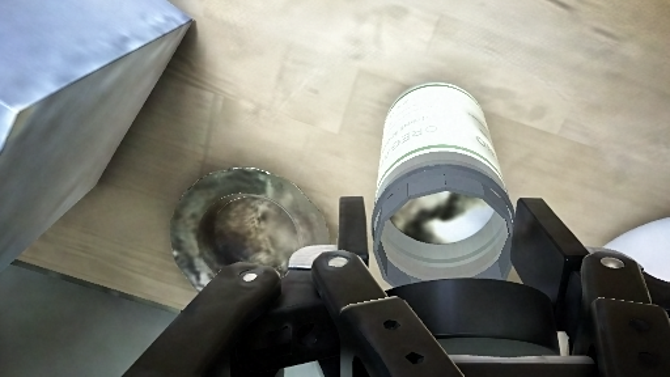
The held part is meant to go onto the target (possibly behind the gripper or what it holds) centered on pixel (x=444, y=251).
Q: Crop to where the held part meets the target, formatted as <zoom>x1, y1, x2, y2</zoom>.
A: <zoom>240, 47, 570, 377</zoom>
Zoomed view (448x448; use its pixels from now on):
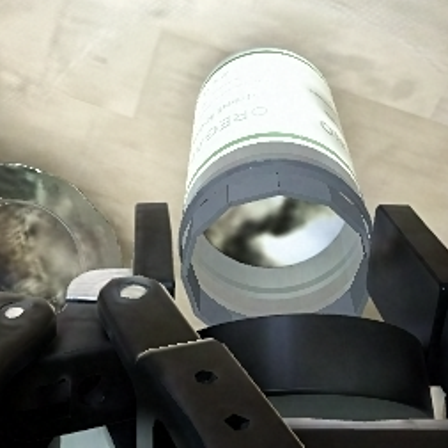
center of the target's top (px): [277, 277]
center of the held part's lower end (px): [288, 361]
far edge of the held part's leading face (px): [293, 397]
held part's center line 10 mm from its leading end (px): [293, 412]
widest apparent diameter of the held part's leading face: 263 px
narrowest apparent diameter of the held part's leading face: 84 px
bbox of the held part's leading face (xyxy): [159, 312, 422, 397]
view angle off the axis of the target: 34°
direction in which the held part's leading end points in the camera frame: [0.01, -0.86, 0.51]
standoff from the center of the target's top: 0.0296 m
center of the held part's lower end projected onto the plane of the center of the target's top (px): [278, 276]
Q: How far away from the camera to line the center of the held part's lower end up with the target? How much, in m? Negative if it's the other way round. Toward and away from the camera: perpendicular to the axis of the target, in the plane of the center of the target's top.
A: 0.0001
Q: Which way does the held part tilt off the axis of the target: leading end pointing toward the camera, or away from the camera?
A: toward
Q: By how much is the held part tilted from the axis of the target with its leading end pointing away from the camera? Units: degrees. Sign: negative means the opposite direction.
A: -32
